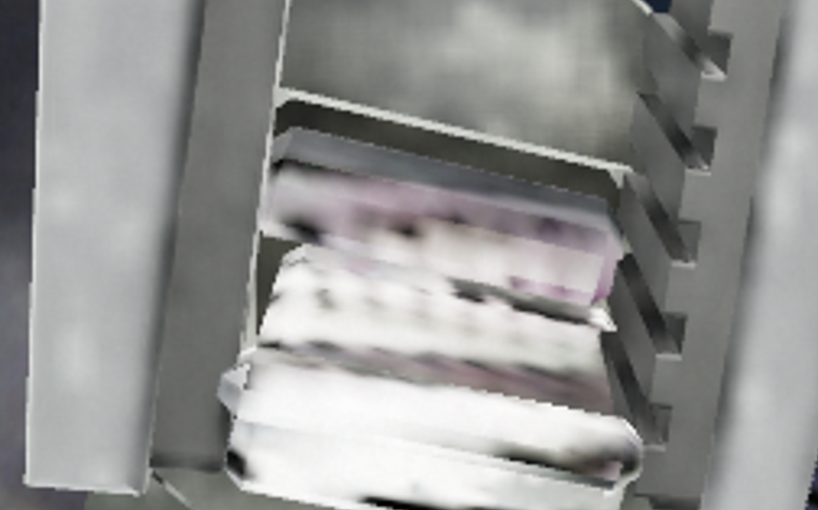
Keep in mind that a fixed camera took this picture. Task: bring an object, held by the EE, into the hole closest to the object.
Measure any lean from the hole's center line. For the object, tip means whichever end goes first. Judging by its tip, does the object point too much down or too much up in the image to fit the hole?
up

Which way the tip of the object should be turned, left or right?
It should be turned to the left.

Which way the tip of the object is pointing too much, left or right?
It points too much to the right.
